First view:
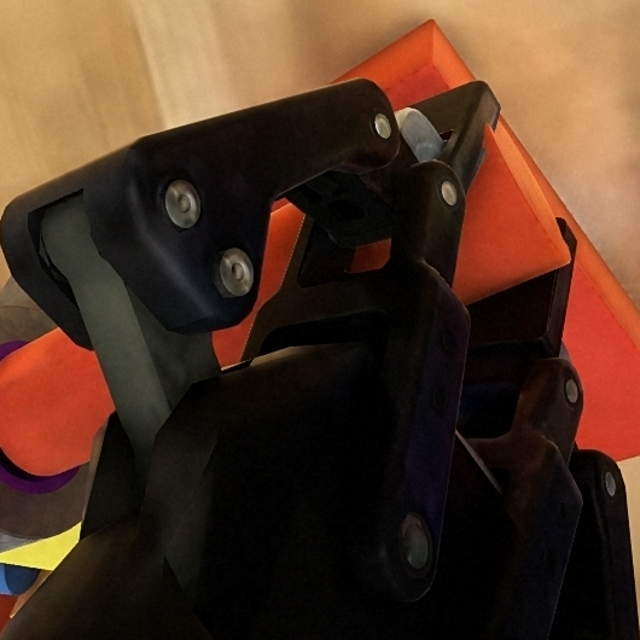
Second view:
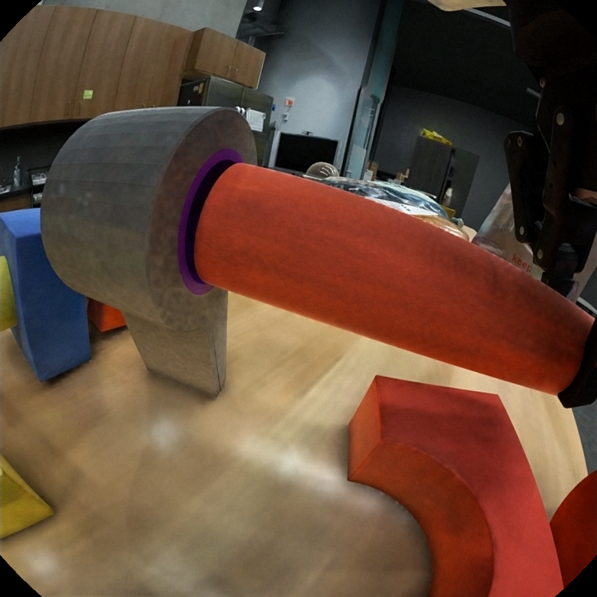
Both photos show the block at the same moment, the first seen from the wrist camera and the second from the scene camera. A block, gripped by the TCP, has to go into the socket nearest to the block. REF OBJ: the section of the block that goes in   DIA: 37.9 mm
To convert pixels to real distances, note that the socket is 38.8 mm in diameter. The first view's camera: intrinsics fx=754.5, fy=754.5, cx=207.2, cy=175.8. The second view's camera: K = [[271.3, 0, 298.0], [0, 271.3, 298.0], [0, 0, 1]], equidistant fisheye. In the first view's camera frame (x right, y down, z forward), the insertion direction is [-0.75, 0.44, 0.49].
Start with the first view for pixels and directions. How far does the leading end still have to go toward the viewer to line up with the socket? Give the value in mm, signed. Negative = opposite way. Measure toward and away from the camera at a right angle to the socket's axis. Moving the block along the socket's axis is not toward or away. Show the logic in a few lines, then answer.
The first view: leading end at (36,411), socket at (32,413)
The second view: leading end at (226,223), socket at (219,222)
Let g be the gap along the axis, d the offset away from the first view's camera, and s the offset downward in the first view
s ≈ -0.2 mm
In the first view it looks 1.4 mm out along the axis: 0.66 g + 0.75 d = 1.4
In the second view it looks 2.2 mm out along the axis: 0.92 g - 0.09 d - 0.38 s = 2.2
Solving: g = 2.3 mm, d = -0.2 mm
Answer: -0.2

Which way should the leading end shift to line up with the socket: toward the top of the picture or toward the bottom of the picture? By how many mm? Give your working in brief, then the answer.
Leading end at (36,411), socket at (32,413)
Gap along the axis ≈ 2.3 mm
Pushed straight in, it lands at (31,413)
Its miss has a component of 0.5 px toward the top of the picture
Scale that way ≈ 3.43 px/mm
Offset = 0.5 / 3.43 = 0.1 mm
Answer: 0.1 mm down

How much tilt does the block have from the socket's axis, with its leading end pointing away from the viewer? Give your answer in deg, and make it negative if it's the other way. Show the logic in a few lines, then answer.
If it were straight, the block would be seen about 42° from end-on
It's seen about 46° from end-on
Its rear end leans 46 - 42 = 4° away from the viewer, so its leading end points toward the viewer
Answer: -4

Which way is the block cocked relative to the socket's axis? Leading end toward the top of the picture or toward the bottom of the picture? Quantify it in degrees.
1 degree down
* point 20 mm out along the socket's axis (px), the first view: (77,394)
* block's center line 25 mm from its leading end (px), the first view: (97,383)
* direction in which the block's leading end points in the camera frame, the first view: [-0.78, 0.45, 0.43]
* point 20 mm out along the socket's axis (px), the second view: (282,236)
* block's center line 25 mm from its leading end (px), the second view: (306,247)
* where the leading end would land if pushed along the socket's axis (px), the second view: (219,222)

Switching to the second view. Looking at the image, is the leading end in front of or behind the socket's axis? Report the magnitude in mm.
0.2 mm behind
